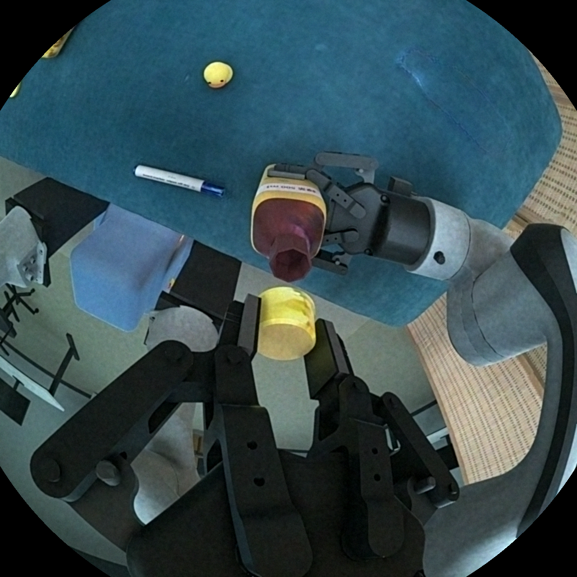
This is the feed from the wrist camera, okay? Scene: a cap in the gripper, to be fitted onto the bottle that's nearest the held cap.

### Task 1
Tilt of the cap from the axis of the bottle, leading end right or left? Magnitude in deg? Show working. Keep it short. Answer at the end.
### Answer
Leading end at (284, 310)
20 mm back along its center line: (283, 339)
If it were straight, that would be at (284, 340)
The difference has a component of 1.2 px left
At about 2.12 px/mm, that's 1.2 / 2.12 = 0.6 mm
Its rear end leans asin(0.6 / 20) = 2° that way, so its leading end points right
Answer: right, 2°

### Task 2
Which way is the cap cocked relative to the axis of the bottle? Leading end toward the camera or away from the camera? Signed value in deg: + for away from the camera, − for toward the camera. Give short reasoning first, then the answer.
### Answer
If it were straight, the cap would be seen about 45° from end-on
It's seen about 43° from end-on
Its rear end leans 45 - 43 = 2° toward the camera, so its leading end points away from the camera
Answer: 2

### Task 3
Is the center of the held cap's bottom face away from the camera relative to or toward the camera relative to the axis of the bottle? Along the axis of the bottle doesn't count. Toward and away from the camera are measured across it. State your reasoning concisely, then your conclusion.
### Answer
Leading end at (284, 310), bottle at (290, 265)
Gap along the axis ≈ 34.9 mm
Pushed straight on, it lands at (283, 272)
Its miss has a component of 6.2 px away from the camera
Scale that way ≈ 1.28 px/mm
Offset = 6.2 / 1.28 = 4.8 mm
Answer: away

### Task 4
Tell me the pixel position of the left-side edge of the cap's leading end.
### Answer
(253, 311)

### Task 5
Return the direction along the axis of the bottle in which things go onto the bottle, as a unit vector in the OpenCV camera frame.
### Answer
[-0.03, -0.64, 0.77]

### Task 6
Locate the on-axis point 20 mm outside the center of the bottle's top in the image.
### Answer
(292, 285)

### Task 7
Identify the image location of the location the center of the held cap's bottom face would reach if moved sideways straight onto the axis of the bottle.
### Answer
(293, 303)
